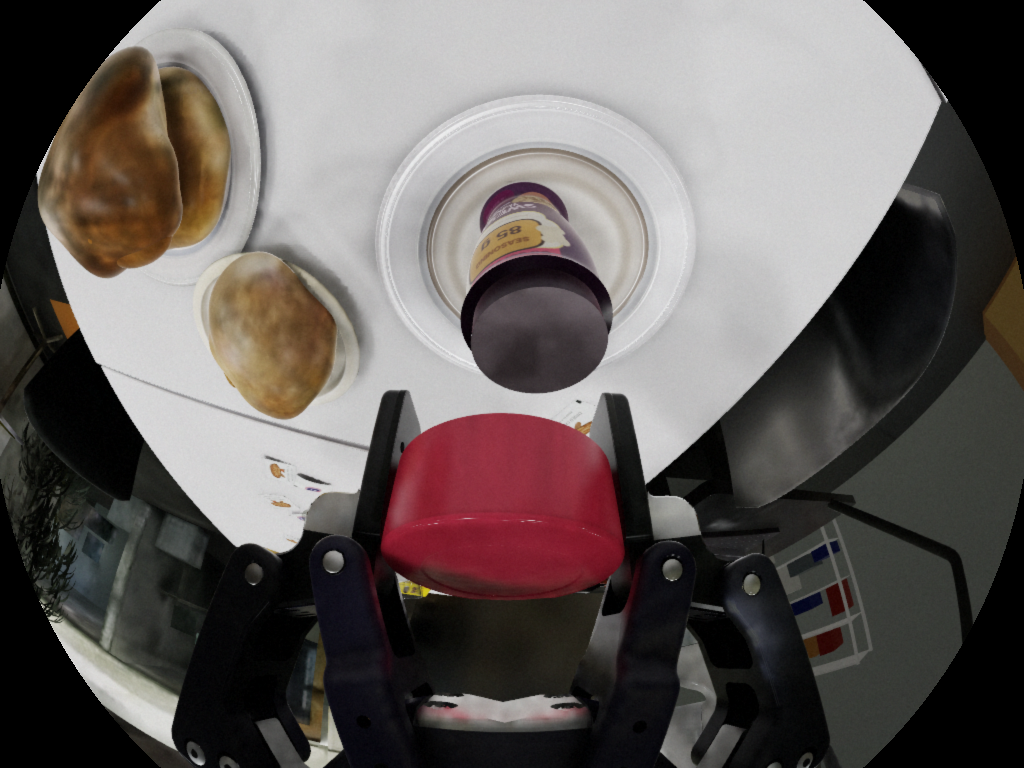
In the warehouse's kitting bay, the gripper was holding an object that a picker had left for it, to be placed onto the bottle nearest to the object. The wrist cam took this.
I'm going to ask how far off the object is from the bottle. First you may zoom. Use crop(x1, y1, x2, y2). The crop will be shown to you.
crop(250, 210, 780, 740)
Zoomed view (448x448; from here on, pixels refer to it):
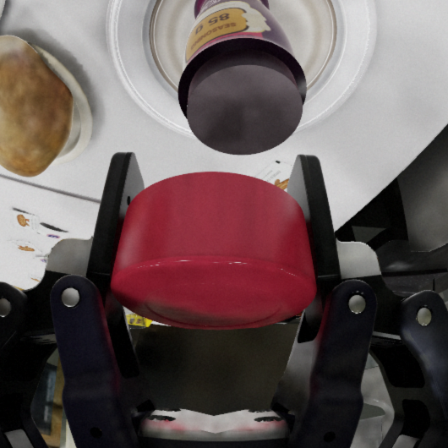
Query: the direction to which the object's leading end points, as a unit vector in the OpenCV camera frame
[0.01, -0.65, 0.76]
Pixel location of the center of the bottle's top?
[245, 115]
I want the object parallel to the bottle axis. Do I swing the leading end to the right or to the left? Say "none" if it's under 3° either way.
none
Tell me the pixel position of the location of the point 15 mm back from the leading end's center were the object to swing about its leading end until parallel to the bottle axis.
[215, 284]
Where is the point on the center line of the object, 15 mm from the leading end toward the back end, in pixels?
[213, 282]
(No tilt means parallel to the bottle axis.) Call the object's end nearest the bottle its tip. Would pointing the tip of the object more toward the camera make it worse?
No
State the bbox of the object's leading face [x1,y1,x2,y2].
[125, 170, 304, 271]
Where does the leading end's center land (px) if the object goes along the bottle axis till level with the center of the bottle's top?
[214, 126]
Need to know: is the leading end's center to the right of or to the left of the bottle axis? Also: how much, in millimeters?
11 mm left
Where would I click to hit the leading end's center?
[214, 233]
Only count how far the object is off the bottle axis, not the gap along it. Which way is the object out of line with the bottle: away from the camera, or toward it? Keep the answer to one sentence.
It is out of line away from the camera.
